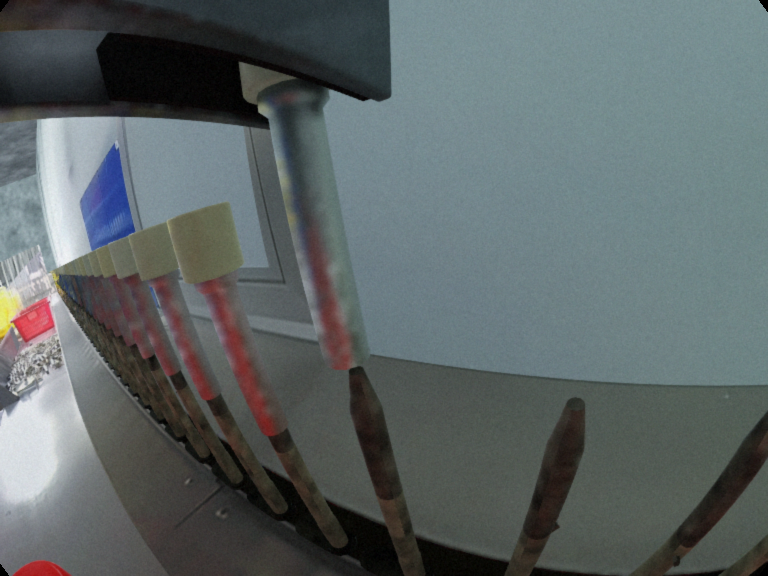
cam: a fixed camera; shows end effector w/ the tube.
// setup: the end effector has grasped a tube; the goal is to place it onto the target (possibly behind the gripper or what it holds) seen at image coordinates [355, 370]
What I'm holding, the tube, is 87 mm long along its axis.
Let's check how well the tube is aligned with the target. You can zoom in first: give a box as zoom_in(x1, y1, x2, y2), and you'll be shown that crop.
zoom_in(260, 240, 430, 410)
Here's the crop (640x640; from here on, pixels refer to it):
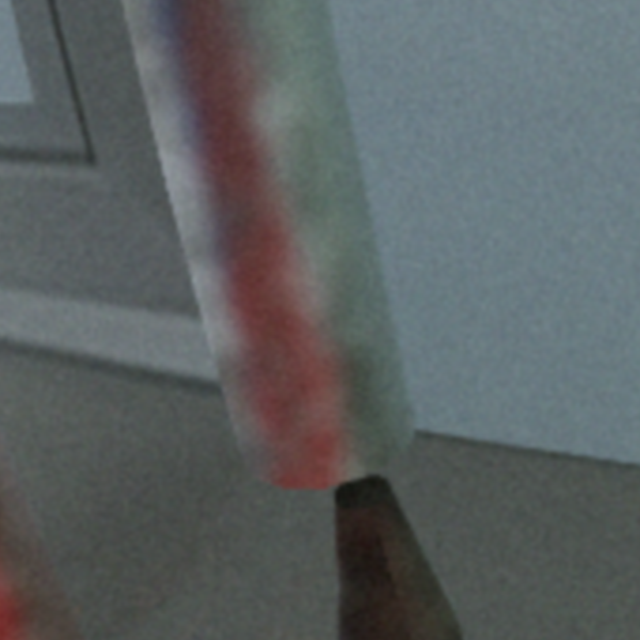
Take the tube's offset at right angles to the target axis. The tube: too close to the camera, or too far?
Too far
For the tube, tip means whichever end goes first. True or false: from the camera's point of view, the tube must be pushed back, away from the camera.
False
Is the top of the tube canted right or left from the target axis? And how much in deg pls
0°
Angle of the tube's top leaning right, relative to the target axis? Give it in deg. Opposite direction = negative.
0
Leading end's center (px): (329, 438)
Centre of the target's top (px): (360, 491)
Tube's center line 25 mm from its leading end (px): (245, 89)
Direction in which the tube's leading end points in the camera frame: [0.16, 0.93, 0.33]
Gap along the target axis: 1.7 mm
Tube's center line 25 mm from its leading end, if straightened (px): (245, 90)
